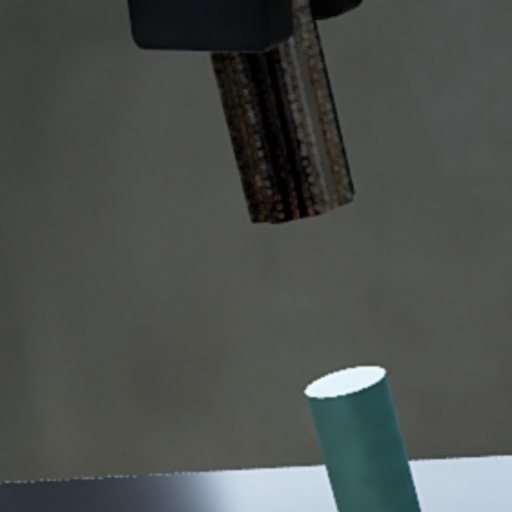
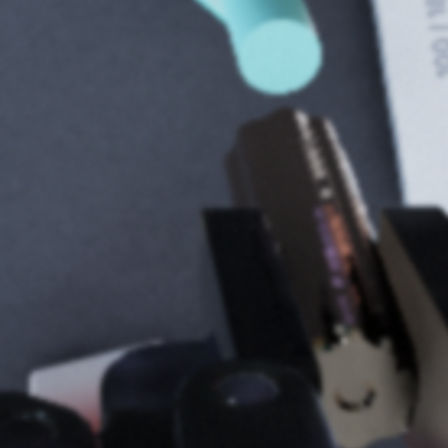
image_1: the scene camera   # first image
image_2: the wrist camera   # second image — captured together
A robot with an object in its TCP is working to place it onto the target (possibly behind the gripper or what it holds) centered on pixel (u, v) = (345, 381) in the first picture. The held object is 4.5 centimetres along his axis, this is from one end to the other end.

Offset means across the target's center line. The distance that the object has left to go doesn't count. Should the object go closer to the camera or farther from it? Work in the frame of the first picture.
Closer
